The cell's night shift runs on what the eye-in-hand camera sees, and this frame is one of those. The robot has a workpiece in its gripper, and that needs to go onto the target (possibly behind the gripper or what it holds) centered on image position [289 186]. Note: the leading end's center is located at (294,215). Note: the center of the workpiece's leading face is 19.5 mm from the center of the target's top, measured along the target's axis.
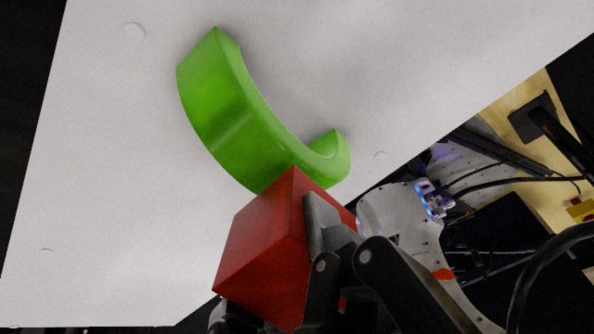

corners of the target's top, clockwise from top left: (252,194), (301,162), (326,178), (278,206)
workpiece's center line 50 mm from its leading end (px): (291,289)
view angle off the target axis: 55.8°
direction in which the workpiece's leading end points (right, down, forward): [0.02, -0.53, 0.85]
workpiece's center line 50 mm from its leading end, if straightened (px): (310,304)
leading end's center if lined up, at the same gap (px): (294,213)
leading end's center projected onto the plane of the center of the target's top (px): (289,188)

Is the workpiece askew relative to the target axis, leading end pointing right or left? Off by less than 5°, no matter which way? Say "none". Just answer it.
right

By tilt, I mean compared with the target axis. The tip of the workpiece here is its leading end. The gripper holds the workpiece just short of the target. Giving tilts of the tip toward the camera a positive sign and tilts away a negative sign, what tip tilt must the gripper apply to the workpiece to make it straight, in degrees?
+20.9°

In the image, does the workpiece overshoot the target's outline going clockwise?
No.

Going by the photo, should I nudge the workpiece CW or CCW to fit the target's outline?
Nudge it 3.8° CW.

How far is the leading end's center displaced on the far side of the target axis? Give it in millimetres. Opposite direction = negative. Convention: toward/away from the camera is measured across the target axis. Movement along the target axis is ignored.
2.1
